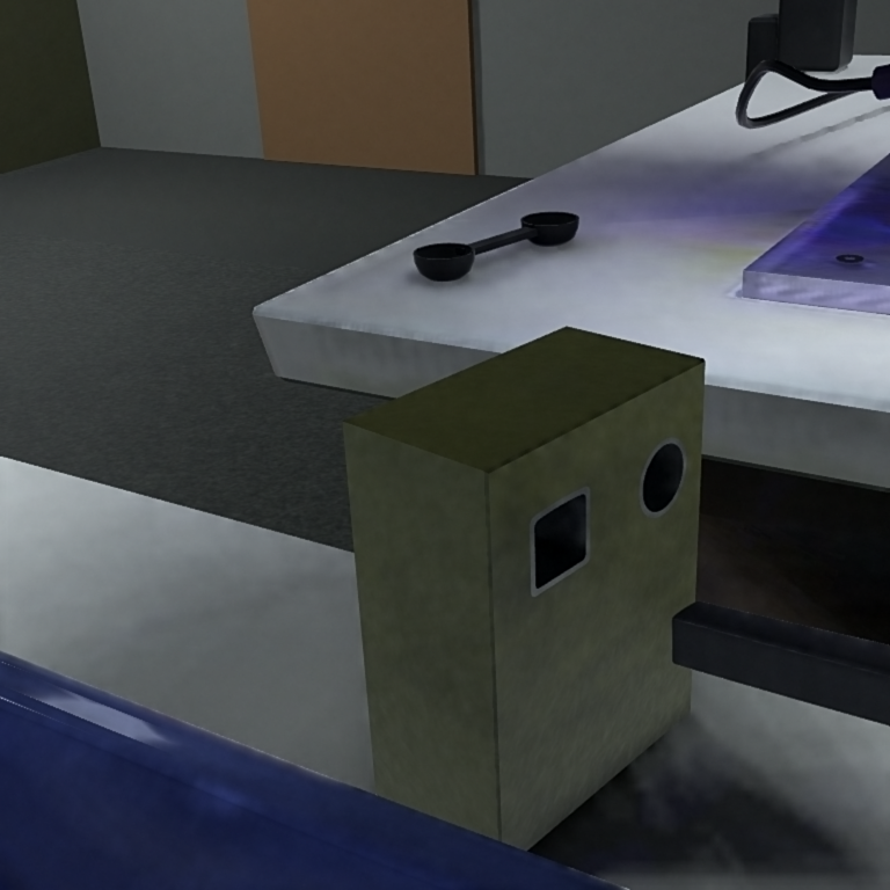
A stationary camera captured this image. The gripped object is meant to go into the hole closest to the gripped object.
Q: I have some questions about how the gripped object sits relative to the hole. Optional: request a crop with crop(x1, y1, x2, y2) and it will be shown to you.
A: crop(470, 490, 820, 840)
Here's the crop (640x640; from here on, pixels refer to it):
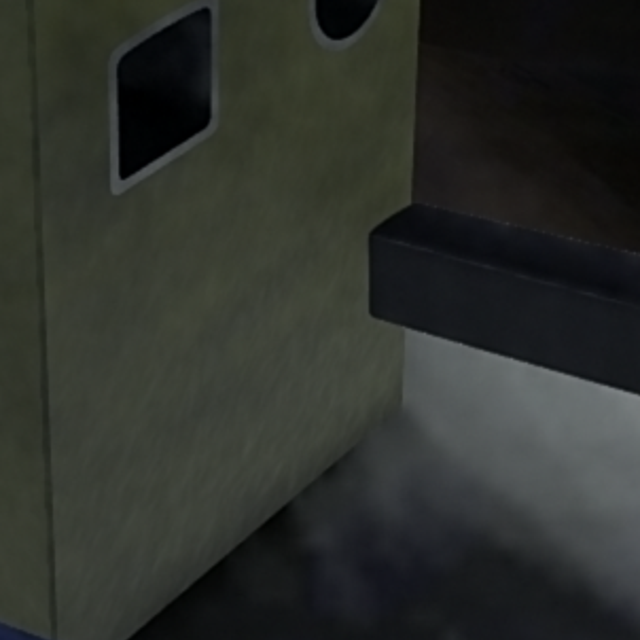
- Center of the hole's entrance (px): (165, 91)
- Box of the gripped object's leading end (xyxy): [364, 197, 413, 319]
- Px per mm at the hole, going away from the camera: 5.9
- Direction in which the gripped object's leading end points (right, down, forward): [-0.76, -0.12, 0.64]
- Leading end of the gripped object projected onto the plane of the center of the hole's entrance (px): (170, 168)

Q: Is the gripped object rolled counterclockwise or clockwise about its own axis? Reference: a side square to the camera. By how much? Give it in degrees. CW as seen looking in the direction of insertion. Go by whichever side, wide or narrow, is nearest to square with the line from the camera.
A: Counterclockwise, 26.8°

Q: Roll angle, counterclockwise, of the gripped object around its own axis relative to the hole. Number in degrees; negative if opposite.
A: -6.7

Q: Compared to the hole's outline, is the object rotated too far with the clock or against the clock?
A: with

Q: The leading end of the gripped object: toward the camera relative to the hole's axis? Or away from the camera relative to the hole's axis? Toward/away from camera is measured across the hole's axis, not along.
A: Away

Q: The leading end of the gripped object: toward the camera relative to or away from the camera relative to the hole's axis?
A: Away

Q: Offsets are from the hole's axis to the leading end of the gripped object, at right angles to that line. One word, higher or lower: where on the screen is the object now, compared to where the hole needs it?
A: lower
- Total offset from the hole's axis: 9 mm
